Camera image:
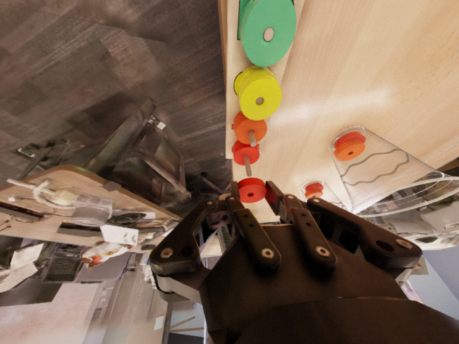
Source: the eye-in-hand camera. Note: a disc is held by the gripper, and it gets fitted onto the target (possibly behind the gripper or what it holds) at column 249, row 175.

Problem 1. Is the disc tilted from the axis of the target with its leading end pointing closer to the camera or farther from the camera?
Farther
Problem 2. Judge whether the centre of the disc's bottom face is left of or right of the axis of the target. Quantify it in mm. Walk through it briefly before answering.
Leading end at (249, 187), target at (249, 175)
Gap along the axis ≈ 16.4 mm
Pushed straight on, it lands at (247, 176)
Its miss has a component of 1.8 px left
Scale that way ≈ 0.8 px/mm
Offset = 1.8 / 0.8 = 2.2 mm
Final answer: Left, 2.2 mm
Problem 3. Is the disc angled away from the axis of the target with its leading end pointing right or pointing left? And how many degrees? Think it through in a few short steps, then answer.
Leading end at (249, 187)
10 mm back along its center line: (251, 194)
If it were straight, that would be at (251, 195)
The difference has a component of 0.1 px right
At about 0.87 px/mm, that's 0.1 / 0.87 = 0.1 mm
Its rear end leans asin(0.1 / 10) = 1° that way, so its leading end points left
Final answer: Left, 1°
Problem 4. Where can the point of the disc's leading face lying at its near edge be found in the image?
(247, 177)
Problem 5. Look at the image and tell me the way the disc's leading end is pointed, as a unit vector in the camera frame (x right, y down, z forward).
[-0.05, -0.72, 0.70]
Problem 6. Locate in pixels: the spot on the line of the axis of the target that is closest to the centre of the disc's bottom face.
(251, 186)
